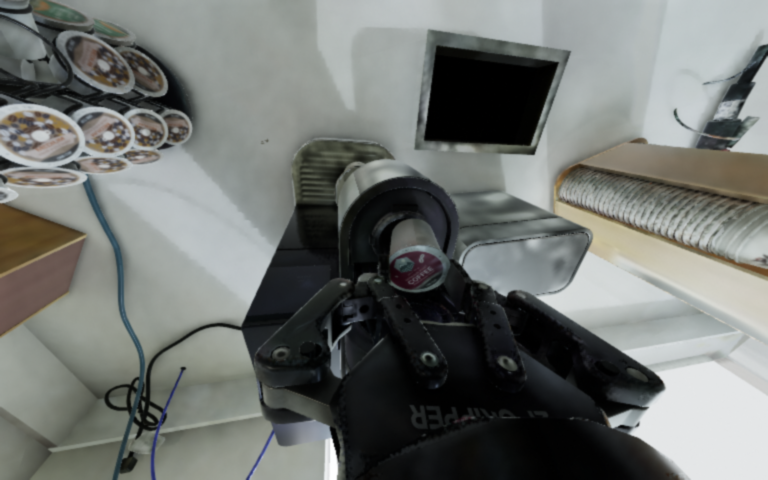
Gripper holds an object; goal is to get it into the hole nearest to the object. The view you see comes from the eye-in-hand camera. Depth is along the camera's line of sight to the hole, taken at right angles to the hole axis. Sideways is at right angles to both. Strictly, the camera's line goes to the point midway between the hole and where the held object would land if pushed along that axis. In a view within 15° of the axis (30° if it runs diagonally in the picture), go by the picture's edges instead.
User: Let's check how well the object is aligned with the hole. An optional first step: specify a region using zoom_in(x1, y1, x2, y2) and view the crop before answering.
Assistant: zoom_in(350, 160, 490, 300)
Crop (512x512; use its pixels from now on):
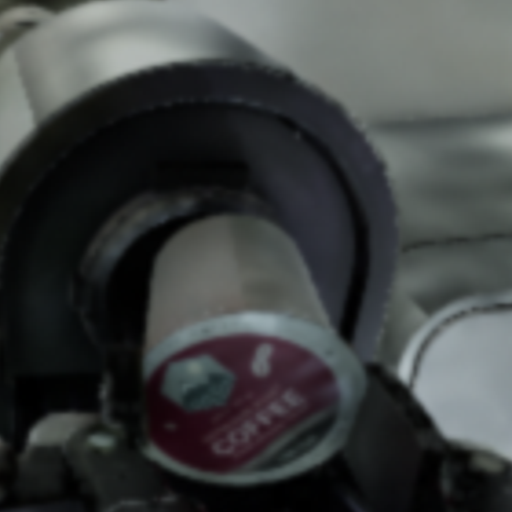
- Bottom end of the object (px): (227, 276)
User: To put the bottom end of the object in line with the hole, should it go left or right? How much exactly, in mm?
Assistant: Left, 10 mm
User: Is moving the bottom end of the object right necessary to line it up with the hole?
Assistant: No
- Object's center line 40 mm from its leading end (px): (243, 390)
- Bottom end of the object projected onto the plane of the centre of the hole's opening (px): (220, 265)
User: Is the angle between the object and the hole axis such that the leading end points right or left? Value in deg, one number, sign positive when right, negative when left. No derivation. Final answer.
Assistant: 14.5
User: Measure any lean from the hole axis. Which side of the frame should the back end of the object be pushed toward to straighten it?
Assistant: Right
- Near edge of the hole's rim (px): (151, 227)
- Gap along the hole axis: 6 mm
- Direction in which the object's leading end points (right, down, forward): [0.02, -0.61, 0.79]
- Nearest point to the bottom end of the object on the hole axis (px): (198, 306)
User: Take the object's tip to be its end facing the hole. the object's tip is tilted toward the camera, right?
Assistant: yes
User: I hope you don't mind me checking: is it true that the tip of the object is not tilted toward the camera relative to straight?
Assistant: No
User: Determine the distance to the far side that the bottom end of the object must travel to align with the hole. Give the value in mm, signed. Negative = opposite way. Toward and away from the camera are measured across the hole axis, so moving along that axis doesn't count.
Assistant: 4
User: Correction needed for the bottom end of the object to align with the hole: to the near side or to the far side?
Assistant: Far side
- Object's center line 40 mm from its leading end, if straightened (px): (284, 364)
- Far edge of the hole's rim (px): (230, 356)
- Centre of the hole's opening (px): (193, 295)
